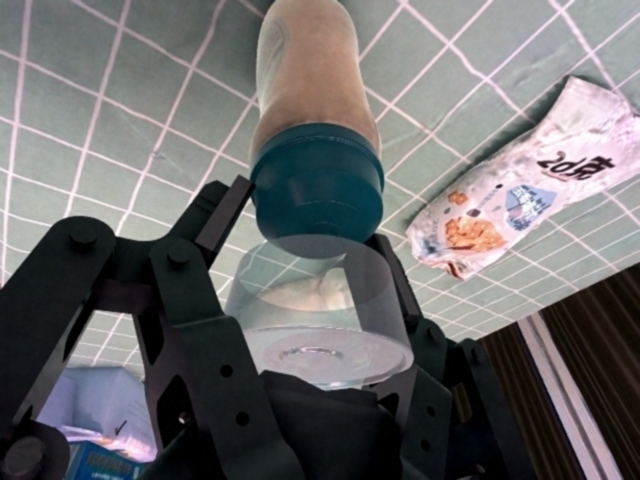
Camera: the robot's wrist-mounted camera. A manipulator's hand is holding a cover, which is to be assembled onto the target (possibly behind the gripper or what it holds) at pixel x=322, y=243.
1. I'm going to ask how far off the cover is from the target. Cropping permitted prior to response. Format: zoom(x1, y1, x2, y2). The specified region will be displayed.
zoom(170, 190, 420, 440)
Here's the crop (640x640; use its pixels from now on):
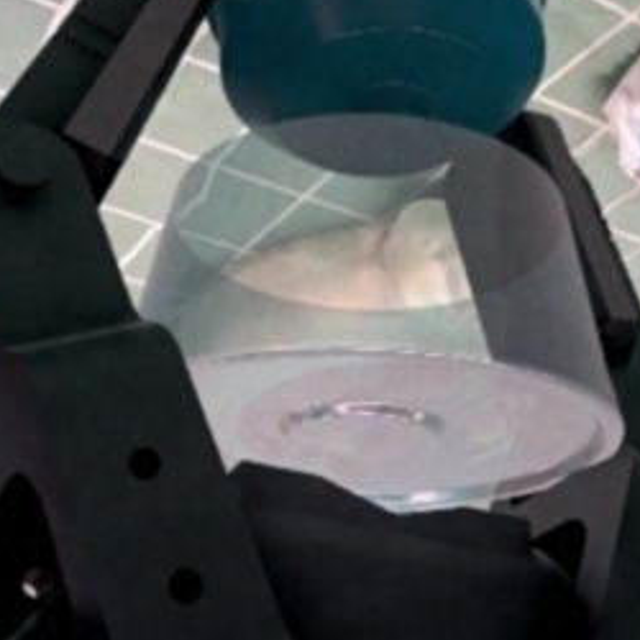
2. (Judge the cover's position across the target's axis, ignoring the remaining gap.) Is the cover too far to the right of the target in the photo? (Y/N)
N
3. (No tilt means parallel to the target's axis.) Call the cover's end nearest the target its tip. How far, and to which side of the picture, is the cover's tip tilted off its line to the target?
5° to the right
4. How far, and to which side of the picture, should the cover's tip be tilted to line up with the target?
5° to the left
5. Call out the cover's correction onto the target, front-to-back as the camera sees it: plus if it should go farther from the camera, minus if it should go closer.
-5.4 mm
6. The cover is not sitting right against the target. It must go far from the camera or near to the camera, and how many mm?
Near to the camera, by 5.4 mm.
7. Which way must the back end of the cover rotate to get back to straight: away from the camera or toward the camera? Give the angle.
Toward the camera, 3°
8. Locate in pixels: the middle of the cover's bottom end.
(369, 228)
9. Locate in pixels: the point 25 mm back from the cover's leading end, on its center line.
(362, 434)
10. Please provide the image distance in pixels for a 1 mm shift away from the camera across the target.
5.0
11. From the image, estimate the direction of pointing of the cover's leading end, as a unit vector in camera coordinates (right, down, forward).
[0.02, -0.82, 0.58]
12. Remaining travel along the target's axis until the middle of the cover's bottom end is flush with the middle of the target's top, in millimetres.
9.7 mm
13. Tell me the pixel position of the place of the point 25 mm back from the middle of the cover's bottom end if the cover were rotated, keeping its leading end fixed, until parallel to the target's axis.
(382, 428)
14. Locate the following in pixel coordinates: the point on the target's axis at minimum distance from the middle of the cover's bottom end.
(395, 200)
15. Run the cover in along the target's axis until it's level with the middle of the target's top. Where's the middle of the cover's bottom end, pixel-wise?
(364, 164)
